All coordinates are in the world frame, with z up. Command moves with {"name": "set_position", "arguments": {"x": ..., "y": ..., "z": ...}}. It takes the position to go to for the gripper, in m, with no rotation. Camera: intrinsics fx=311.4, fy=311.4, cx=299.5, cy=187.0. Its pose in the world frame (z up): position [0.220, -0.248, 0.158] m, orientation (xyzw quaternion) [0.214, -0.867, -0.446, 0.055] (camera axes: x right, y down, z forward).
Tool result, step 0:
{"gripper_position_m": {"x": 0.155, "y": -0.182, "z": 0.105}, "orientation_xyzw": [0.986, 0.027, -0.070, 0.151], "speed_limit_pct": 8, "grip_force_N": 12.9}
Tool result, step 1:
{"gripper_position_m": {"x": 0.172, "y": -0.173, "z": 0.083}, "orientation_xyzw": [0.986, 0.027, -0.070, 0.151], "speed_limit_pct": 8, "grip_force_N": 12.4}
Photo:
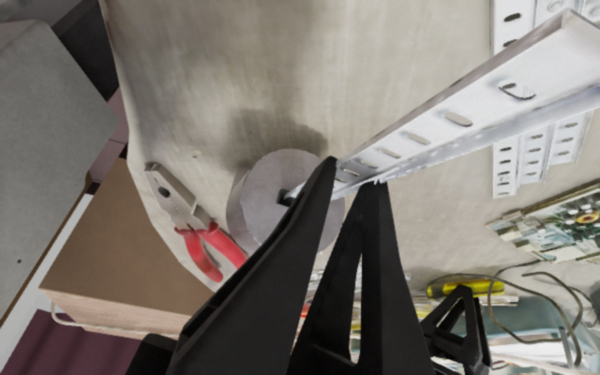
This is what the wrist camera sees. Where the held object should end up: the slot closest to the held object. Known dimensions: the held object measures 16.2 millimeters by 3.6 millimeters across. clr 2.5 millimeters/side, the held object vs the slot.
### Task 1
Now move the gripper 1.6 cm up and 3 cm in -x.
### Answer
{"name": "set_position", "arguments": {"x": 0.142, "y": -0.173, "z": 0.099}}
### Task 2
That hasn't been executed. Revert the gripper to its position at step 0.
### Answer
{"name": "set_position", "arguments": {"x": 0.155, "y": -0.182, "z": 0.105}}
